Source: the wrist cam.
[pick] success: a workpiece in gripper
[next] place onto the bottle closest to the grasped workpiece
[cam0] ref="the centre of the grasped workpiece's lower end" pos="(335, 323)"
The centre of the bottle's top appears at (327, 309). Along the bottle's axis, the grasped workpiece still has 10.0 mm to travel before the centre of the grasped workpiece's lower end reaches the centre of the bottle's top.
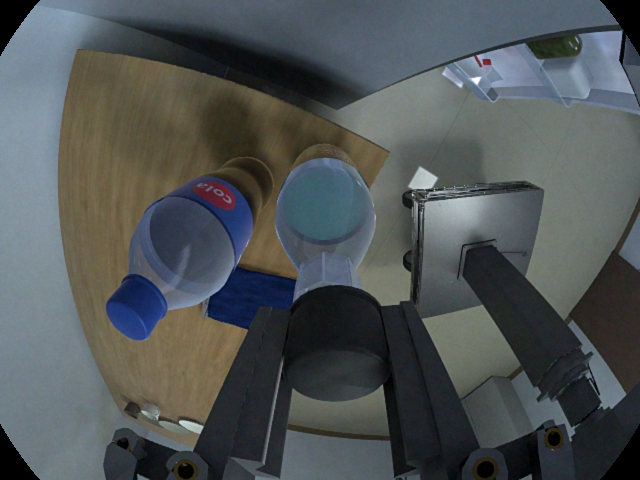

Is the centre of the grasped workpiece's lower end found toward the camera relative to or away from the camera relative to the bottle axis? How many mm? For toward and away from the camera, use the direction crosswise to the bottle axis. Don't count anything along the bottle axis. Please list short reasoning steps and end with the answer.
Leading end at (335, 323), bottle at (327, 309)
Gap along the axis ≈ 10.0 mm
Pushed straight on, it lands at (334, 306)
Its miss has a component of 3.1 px toward the camera
Scale that way ≈ 1.73 px/mm
Offset = 3.1 / 1.73 = 1.8 mm
Answer: 1.8 mm toward
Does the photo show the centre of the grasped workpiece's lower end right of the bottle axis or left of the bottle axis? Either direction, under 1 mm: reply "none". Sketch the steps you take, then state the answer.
Leading end at (335, 323), bottle at (327, 309)
Gap along the axis ≈ 10.0 mm
Pushed straight on, it lands at (334, 306)
Its miss has a component of 7.0 px right
Scale that way ≈ 2.39 px/mm
Offset = 7.0 / 2.39 = 2.9 mm
Answer: right
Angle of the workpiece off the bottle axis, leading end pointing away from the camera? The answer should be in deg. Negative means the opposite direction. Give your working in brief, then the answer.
Leading end at (335, 323)
20 mm back along its center line: (336, 365)
If it were straight, that would be at (338, 365)
The difference has a component of 0.3 px toward the camera
At about 1.64 px/mm, that's 0.3 / 1.64 = 0.2 mm
Its back end leans asin(0.2 / 20) = 1° that way, so its leading end points away from the camera
Answer: +1
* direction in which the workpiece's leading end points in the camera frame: [0.02, -0.45, 0.89]
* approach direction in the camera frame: [0.01, -0.46, 0.89]
